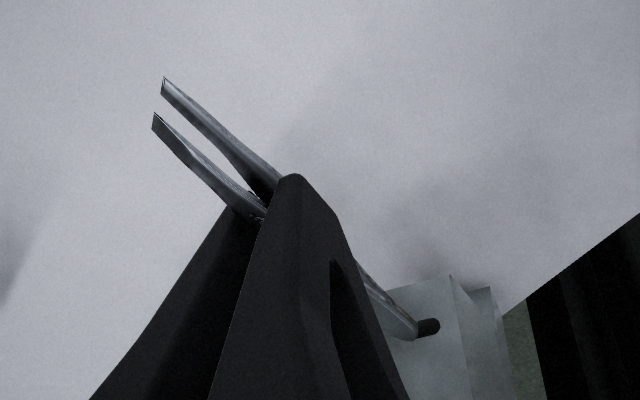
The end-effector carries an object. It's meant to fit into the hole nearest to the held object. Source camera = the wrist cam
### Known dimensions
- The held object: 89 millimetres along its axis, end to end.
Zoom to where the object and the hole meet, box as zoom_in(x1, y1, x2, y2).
zoom_in(360, 270, 480, 390)
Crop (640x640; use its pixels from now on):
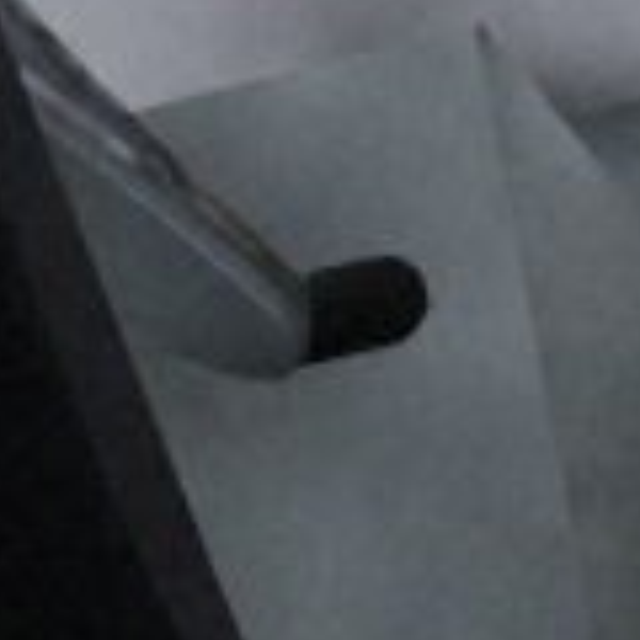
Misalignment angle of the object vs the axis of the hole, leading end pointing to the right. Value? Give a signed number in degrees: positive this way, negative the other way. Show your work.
Leading end at [275, 362]
10 mm back along its center line: [179, 273]
If it were straight, that would be at [195, 299]
The difference has a component of 15.4 px to the left
At about 24.11 px/mm, that's 15.4 / 24.11 = 0.6 mm
Its rear end leans asin(0.6 / 10) = 3° that way, so its leading end points to the right
So: 3
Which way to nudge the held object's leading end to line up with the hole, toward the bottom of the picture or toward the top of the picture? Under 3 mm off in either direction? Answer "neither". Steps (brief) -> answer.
Leading end at [275, 362], hole at [330, 313]
Gap along the axis ≈ 1.0 mm
Pushed straight in, it lands at [283, 369]
Its miss has a component of 49.7 px toward the bottom of the picture
Scale that way ≈ 23.4 px/mm
Offset = 49.7 / 23.4 = 2.1 mm
So: neither
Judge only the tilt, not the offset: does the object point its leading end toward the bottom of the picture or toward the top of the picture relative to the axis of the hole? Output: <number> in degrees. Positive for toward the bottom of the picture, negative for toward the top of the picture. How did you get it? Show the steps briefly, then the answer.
Leading end at [275, 362]
10 mm back along its center line: [179, 273]
If it were straight, that would be at [195, 299]
The difference has a component of 28.0 px toward the top of the picture
At about 24.55 px/mm, that's 28.0 / 24.55 = 1.1 mm
Its rear end leans asin(1.1 / 10) = 6° that way, so its leading end points toward the bottom of the picture
So: 6
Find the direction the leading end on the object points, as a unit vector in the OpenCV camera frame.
[0.48, 0.50, 0.73]
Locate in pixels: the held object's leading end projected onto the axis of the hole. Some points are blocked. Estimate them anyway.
[323, 306]
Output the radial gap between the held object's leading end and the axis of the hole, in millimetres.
3.1 mm
